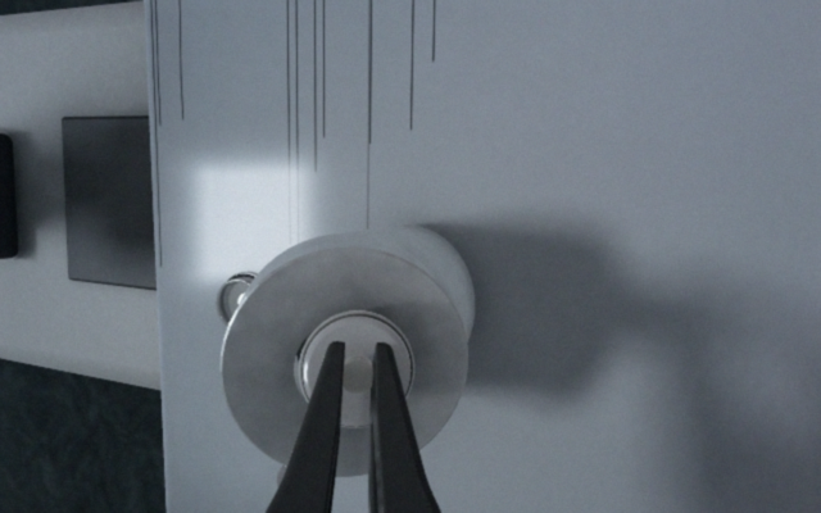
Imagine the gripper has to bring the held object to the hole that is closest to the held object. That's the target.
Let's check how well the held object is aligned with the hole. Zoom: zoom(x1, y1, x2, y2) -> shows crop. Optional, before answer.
zoom(240, 220, 500, 480)
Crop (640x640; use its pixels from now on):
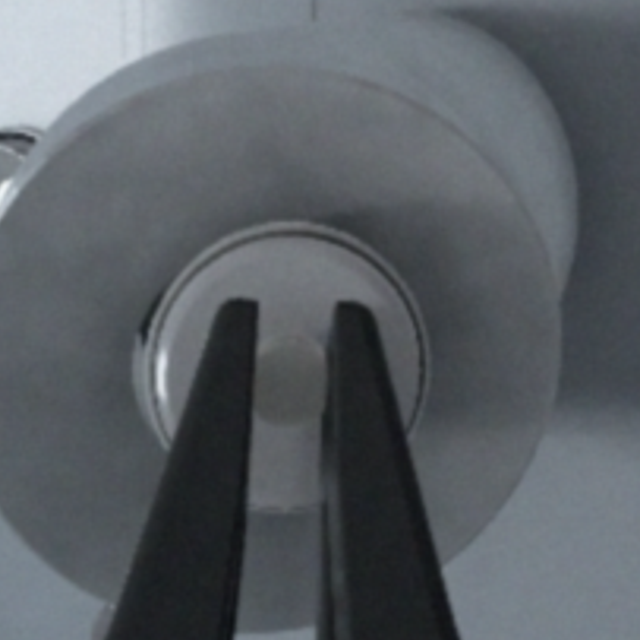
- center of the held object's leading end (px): [288, 360]
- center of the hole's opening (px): [268, 365]
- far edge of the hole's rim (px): [283, 485]
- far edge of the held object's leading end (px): [305, 499]
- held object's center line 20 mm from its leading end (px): [290, 392]
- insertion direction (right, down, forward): [-0.16, -0.21, 0.96]
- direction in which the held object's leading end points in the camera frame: [-0.11, 0.07, 0.99]
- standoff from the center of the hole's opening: 8 mm
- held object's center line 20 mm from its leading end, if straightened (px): [301, 451]
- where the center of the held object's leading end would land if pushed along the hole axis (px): [284, 332]

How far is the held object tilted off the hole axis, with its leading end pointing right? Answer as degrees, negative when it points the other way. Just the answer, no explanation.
+1

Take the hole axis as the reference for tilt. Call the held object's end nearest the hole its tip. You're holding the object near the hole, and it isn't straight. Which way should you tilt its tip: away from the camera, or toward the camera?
toward

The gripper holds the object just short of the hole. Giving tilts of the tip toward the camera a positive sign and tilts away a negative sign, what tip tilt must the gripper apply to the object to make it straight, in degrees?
+16°

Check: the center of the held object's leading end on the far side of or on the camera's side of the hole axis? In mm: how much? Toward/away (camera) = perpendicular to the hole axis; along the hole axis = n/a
camera's side, 4 mm

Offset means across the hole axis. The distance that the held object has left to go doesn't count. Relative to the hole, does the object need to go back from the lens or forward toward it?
Back from the lens, 4 mm.
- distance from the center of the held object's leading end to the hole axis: 4 mm
